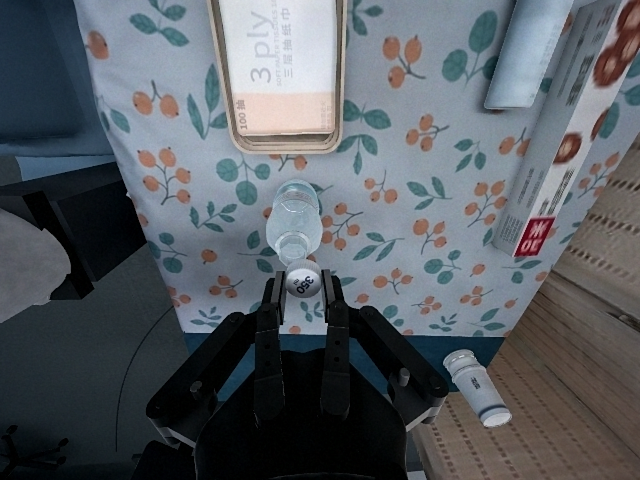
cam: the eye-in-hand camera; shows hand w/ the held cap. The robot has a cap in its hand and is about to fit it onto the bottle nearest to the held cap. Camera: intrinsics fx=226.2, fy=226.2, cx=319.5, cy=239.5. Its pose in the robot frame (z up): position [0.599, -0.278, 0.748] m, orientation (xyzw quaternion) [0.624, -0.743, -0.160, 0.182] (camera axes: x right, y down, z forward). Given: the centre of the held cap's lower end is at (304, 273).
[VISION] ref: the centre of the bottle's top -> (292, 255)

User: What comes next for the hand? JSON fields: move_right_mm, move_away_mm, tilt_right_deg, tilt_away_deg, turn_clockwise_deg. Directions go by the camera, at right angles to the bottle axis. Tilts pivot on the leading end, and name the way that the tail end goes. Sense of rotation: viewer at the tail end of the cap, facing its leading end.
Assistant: {"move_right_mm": -9.7, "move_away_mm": -13.0, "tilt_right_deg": 3, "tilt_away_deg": 0, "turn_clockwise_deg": 0}
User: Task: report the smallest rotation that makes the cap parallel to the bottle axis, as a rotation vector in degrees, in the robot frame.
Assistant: [3, -1, 0]
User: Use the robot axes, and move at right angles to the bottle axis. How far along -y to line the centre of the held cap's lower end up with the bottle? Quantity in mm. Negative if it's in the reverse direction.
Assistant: -7
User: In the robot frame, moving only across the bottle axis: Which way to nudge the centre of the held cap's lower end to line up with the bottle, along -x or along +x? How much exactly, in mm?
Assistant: 15 mm +x
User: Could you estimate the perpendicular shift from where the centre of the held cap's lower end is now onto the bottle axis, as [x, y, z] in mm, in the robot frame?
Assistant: [14.8, 6.6, 0.0]
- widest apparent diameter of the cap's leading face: 35 px
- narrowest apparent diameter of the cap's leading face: 29 px
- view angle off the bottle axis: 32°
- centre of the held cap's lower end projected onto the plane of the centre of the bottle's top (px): (304, 268)
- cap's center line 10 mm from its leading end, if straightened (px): (304, 281)
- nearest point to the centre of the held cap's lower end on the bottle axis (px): (292, 260)
